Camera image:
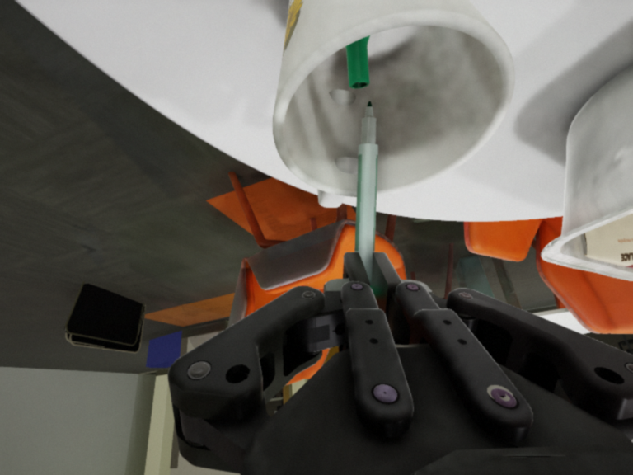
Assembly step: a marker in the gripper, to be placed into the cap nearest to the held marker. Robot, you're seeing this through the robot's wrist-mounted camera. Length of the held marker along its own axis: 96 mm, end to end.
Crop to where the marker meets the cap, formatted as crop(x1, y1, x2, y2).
crop(310, 60, 440, 190)
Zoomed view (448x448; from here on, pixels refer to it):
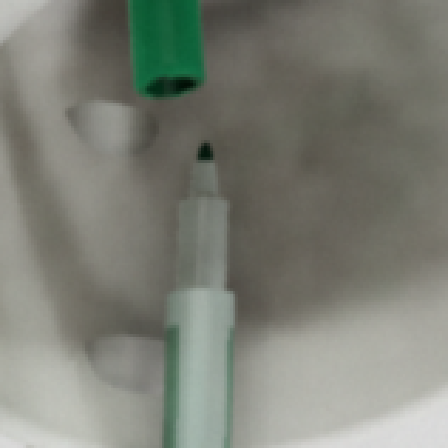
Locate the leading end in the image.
[205, 141]
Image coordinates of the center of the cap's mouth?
[170, 86]
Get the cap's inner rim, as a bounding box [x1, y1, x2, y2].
[145, 77, 195, 96]
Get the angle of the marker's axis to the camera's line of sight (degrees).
73°
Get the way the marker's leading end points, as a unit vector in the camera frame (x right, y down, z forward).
[0.02, -1.00, -0.09]
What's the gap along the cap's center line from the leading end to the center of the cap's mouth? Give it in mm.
8.2 mm
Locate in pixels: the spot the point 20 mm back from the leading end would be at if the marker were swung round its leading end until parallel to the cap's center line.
[216, 284]
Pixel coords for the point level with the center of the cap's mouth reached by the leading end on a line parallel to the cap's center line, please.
[201, 82]
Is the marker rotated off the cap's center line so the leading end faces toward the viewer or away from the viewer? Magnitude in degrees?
Away, 1°
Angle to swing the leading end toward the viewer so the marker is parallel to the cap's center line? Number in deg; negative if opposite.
1
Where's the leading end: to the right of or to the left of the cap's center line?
Right
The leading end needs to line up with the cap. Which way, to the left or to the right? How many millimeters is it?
Left, 4.4 mm
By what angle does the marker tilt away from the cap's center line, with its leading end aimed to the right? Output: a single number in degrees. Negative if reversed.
6
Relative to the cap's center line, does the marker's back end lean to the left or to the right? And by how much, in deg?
Left, 6°
